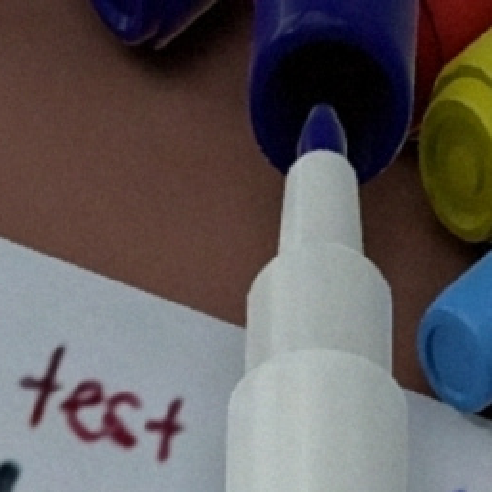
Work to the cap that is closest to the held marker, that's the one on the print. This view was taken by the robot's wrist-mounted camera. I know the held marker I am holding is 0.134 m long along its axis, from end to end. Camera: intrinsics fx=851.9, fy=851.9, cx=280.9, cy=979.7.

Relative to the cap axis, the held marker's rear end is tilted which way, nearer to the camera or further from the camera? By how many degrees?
1° further

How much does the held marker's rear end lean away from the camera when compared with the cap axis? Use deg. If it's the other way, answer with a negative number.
1

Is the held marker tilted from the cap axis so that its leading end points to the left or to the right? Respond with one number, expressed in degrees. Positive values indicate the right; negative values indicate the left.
-3

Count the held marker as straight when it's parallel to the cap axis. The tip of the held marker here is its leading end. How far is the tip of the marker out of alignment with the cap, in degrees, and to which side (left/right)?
3 degrees, left

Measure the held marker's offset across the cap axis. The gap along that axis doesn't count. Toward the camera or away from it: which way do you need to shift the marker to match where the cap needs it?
Away
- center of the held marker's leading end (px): [322, 107]
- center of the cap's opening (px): [328, 116]
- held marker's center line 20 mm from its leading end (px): [318, 334]
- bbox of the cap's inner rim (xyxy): [261, 41, 396, 181]
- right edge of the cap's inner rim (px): [396, 123]
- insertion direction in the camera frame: [0.08, -1.00, 0.02]
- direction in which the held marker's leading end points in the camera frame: [0.02, -1.00, 0.00]
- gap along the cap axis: 9.3 mm
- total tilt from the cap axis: 4°
